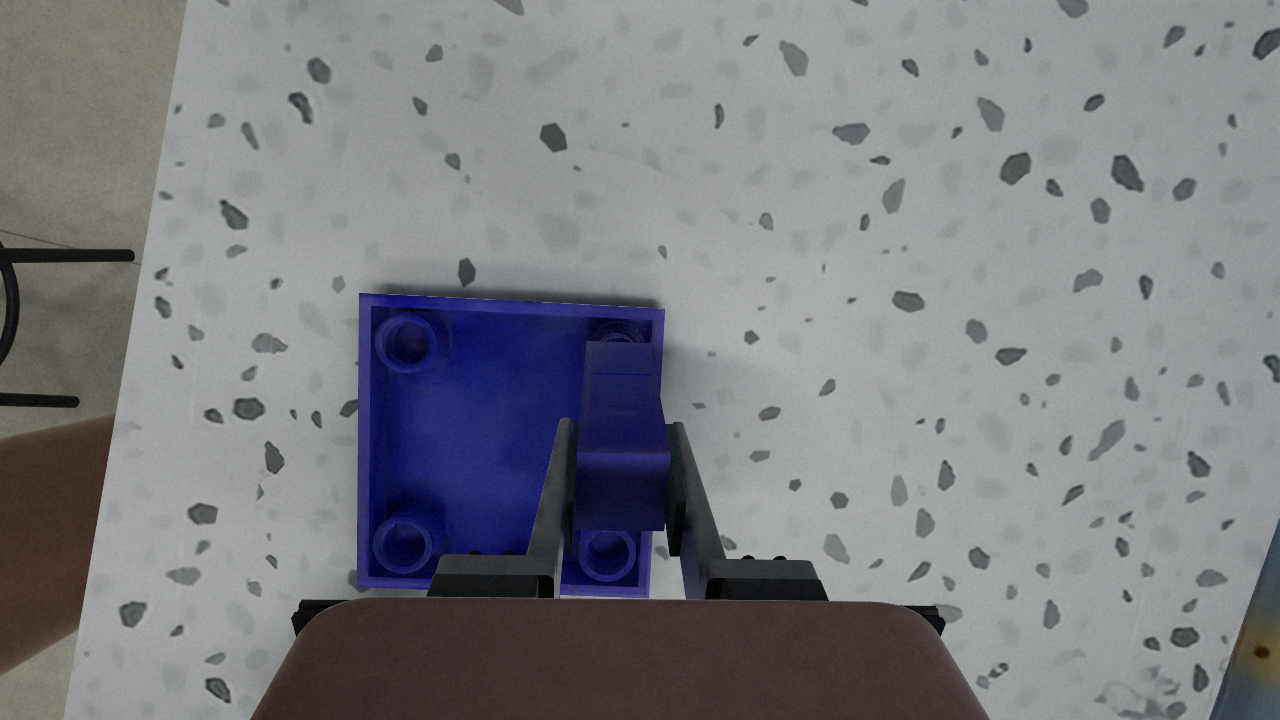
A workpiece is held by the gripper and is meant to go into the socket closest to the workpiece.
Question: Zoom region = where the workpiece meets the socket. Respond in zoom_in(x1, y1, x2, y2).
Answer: zoom_in(550, 290, 670, 410)
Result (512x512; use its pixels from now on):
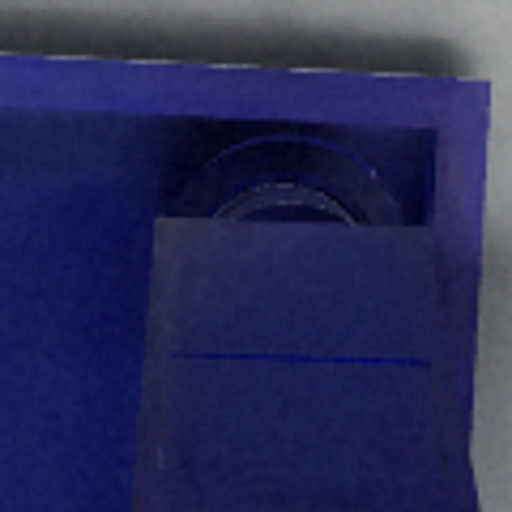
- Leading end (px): (282, 262)
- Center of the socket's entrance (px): (284, 269)
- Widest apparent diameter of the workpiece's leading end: 170 px
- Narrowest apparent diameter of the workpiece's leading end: 158 px
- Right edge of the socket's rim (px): (384, 269)
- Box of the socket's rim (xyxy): [185, 170, 383, 367]
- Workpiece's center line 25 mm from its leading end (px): (285, 343)
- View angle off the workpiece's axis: 21°
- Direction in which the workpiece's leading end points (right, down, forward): [-0.05, -0.38, 0.92]
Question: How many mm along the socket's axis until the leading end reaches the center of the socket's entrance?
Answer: Hard to tell when looking along the axis: about 0 to 21 mm. A look from the side would help.
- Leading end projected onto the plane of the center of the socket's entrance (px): (283, 252)
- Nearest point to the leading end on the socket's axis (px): (282, 279)
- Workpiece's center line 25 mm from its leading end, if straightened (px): (278, 280)
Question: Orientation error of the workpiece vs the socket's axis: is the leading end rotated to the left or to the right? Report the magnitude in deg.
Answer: 2° left
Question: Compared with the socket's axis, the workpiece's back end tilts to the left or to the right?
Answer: Right
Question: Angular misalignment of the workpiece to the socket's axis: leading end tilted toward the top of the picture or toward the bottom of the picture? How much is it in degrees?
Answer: 17° up
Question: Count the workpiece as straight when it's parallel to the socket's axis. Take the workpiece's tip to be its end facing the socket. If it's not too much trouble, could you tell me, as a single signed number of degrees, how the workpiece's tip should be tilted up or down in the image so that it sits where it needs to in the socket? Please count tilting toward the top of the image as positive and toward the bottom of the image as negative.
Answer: -17°
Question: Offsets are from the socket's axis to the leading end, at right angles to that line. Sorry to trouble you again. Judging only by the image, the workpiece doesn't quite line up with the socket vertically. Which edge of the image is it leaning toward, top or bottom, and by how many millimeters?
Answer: Top, 2 mm
